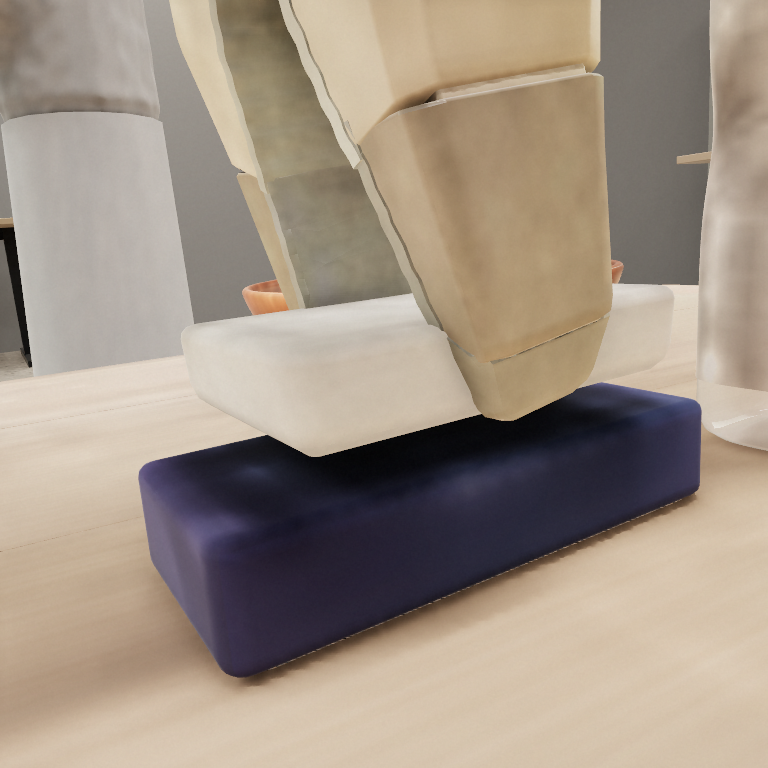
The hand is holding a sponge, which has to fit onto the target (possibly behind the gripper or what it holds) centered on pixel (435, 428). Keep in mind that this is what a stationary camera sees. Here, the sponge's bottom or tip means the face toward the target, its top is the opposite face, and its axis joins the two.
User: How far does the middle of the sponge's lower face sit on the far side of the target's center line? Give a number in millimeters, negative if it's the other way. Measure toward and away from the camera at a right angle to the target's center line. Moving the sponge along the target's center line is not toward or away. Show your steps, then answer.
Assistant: Bottom at x=432, y=390, target at x=435, y=428
Gap along the axis ≈ 11.3 mm
Pushed straight on, it lands at x=435, y=437
Its miss has a component of 8.8 px towards the camera
Scale that way ≈ 1.17 px/mm
Offset = 8.8 / 1.17 = 7.5 mm
So: -7.5

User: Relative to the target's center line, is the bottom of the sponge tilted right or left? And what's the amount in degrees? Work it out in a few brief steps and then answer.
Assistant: Bottom at x=432, y=390
10 mm back along its center line: x=429, y=348
If it were straight, that would be at x=429, y=348
The difference has a component of 0.3 px left
At about 4.37 px/mm, that's 0.3 / 4.37 = 0.1 mm
Its top leans asin(0.1 / 10) = 1° that way, so its bottom points right
So: 1° right

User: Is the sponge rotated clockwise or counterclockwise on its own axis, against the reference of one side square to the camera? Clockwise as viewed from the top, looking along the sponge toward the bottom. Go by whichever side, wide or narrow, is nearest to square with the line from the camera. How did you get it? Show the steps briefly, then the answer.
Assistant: Across its bottom, its midline runs from x=250, y=432 to x=569, y=358
Square to the camera, that would run from x=242, y=403 to x=629, y=377
So it's rolled about 35° counterclockwise
So: Counterclockwise

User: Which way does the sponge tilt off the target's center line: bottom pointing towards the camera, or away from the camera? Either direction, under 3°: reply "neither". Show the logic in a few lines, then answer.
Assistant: Bottom at x=432, y=390
10 mm back along its center line: x=429, y=348
If it were straight, that would be at x=429, y=348
The difference has a component of 0.0 px towards the camera
At about 0.72 px/mm, that's 0.0 / 0.72 = 0.0 mm
Its top leans asin(0.0 / 10) = 0° that way
So: neither
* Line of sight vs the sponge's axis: 77°
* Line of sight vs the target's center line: 74°
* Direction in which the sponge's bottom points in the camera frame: [0.08, 0.97, 0.21]
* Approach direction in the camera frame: [0.07, 0.97, 0.21]
